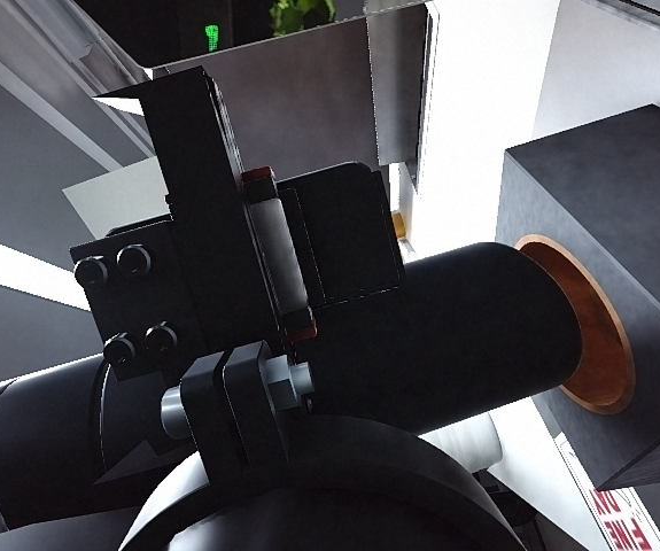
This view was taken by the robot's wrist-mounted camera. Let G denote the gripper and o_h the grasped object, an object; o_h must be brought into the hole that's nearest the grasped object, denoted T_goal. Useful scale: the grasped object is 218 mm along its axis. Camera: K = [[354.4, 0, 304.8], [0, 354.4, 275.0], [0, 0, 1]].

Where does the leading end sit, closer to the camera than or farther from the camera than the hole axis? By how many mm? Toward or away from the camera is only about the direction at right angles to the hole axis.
farther, 6 mm

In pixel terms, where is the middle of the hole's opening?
[558, 320]

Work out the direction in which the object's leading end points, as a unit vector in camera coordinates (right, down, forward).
[0.95, -0.28, 0.12]

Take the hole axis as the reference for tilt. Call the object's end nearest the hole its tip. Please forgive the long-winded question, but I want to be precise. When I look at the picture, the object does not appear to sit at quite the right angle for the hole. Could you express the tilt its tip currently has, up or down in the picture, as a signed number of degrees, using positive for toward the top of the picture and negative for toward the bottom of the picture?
+4.9°

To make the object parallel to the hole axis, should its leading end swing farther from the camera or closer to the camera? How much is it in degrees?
closer, 15.1 degrees

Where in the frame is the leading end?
[513, 310]

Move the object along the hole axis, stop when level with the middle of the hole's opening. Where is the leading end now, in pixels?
[544, 303]

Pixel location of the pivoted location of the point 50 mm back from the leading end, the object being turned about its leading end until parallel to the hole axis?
[395, 339]

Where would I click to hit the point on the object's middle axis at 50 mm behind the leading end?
[404, 347]

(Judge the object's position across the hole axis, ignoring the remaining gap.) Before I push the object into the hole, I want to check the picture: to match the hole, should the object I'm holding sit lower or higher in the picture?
lower

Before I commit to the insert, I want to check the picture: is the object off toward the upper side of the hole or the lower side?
It's off toward the upper side in the picture.

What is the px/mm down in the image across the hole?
2.7
